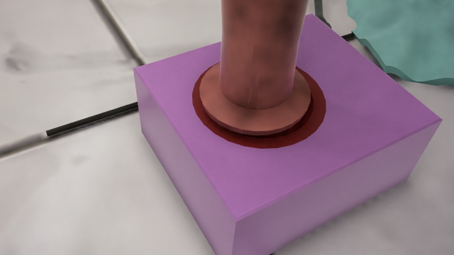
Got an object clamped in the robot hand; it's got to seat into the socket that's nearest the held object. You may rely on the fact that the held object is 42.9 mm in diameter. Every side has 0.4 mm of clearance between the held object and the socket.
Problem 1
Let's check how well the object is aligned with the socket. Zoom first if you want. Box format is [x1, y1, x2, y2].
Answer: [120, 0, 350, 230]
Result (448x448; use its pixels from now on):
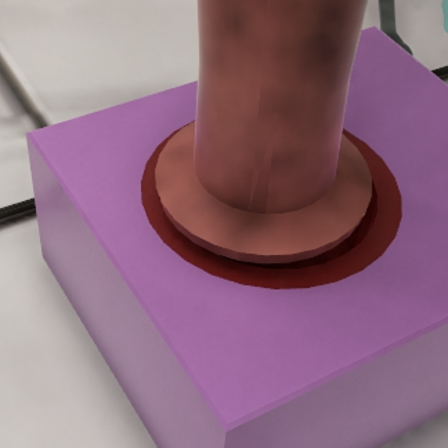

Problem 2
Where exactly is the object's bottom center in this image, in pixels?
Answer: (262, 185)

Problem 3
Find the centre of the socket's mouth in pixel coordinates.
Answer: (271, 189)

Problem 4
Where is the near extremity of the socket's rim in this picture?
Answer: (260, 268)

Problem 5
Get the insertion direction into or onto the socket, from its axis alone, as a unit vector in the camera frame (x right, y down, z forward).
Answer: [-0.05, 0.68, 0.73]

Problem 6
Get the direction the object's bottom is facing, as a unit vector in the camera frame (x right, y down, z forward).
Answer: [-0.03, 0.67, 0.74]

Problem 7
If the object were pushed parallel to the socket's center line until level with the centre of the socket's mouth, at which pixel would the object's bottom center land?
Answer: (260, 197)

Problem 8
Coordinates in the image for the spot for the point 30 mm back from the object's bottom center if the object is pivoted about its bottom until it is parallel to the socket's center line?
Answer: (279, 61)

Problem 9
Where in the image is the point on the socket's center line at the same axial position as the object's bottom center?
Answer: (273, 178)

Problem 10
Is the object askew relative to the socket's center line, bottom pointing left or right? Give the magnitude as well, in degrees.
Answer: right, 1°

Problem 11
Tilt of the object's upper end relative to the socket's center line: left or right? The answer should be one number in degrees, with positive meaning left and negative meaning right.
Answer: 1

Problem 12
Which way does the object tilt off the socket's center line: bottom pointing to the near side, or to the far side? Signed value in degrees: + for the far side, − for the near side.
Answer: 0

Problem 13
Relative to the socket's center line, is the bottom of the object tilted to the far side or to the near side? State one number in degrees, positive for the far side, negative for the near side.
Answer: 0

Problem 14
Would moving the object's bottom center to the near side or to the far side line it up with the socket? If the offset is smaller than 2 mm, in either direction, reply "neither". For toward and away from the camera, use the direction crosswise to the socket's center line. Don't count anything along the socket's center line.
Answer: far side

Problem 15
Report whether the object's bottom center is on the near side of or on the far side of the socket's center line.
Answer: near side
